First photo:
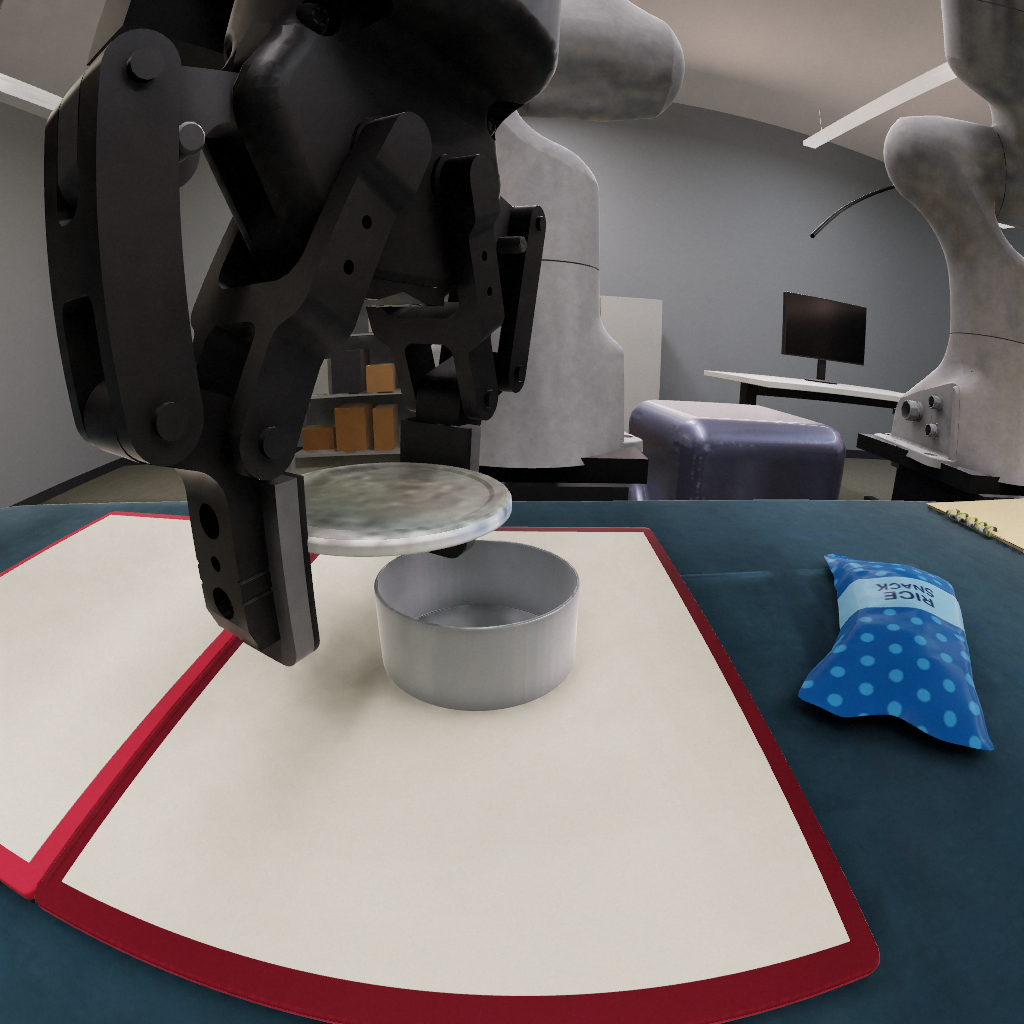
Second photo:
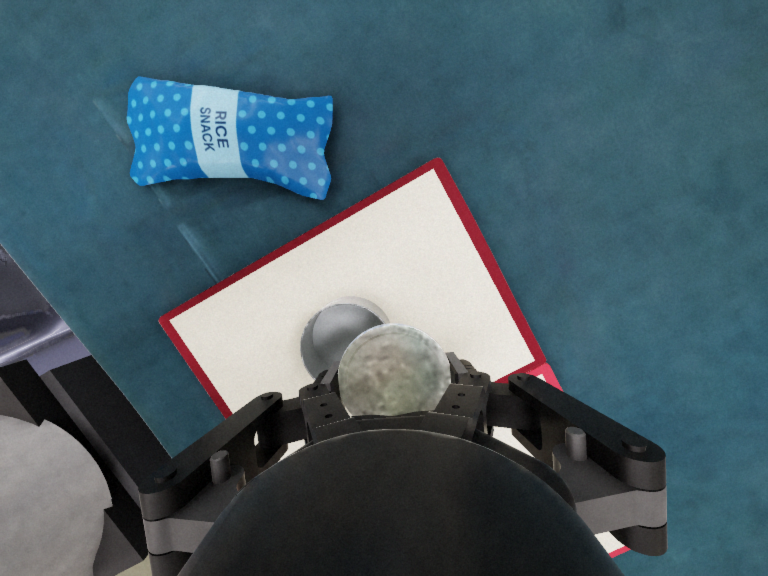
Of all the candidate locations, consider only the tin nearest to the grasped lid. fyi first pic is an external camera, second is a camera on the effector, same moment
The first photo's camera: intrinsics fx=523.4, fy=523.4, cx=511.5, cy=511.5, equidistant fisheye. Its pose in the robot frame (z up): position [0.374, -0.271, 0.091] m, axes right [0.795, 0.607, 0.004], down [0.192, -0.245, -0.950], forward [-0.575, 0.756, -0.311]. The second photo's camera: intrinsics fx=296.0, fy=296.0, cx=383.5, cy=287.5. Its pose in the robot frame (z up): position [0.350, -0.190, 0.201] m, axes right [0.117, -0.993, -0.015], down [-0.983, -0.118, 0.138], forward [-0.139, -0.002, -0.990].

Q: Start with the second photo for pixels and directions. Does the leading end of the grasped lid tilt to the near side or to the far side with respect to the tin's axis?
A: far side

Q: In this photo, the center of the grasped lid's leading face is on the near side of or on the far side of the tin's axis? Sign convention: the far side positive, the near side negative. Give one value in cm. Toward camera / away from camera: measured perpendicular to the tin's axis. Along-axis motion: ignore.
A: 0.1

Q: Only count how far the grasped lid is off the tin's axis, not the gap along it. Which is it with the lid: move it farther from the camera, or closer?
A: Move it closer to the camera, 1 mm.
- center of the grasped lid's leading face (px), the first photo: (382, 505)
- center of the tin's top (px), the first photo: (476, 576)
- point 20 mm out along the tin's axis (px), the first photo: (475, 507)
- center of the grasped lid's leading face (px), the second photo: (394, 378)
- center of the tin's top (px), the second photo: (346, 349)
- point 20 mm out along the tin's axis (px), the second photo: (341, 361)
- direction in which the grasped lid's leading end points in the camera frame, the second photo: [0.02, -0.11, 0.99]
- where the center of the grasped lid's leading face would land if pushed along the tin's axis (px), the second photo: (393, 358)
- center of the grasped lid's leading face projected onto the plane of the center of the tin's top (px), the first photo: (391, 612)
